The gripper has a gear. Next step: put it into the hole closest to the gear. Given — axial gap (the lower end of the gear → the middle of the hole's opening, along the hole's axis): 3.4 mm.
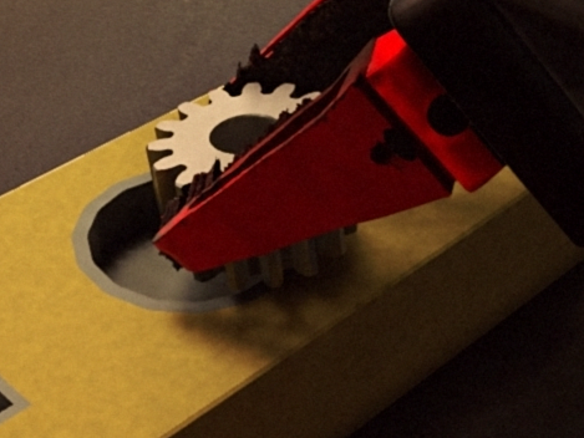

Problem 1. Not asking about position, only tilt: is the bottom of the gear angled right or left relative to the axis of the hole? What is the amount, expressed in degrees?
8° right
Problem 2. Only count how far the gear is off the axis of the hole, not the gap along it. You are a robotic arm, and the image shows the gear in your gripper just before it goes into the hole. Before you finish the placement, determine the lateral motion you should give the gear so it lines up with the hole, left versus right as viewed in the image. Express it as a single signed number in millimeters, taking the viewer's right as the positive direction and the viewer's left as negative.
-16.1 mm
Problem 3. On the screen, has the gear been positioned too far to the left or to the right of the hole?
It has been positioned too far to the right.
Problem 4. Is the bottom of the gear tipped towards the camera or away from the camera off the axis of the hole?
Towards
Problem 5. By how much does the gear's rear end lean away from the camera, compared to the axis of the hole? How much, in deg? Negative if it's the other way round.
2
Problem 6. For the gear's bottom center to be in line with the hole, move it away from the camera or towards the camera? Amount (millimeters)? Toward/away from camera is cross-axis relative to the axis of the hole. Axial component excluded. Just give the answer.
2.5 mm away
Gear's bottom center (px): [261, 229]
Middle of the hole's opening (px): [188, 234]
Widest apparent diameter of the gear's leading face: 192 px
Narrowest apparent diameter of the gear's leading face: 114 px
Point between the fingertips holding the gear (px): [220, 186]
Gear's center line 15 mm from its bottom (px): [252, 173]
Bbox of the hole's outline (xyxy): [88, 175, 289, 301]
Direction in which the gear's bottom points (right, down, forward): [0.16, 0.81, 0.57]
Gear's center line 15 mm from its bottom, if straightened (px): [262, 174]
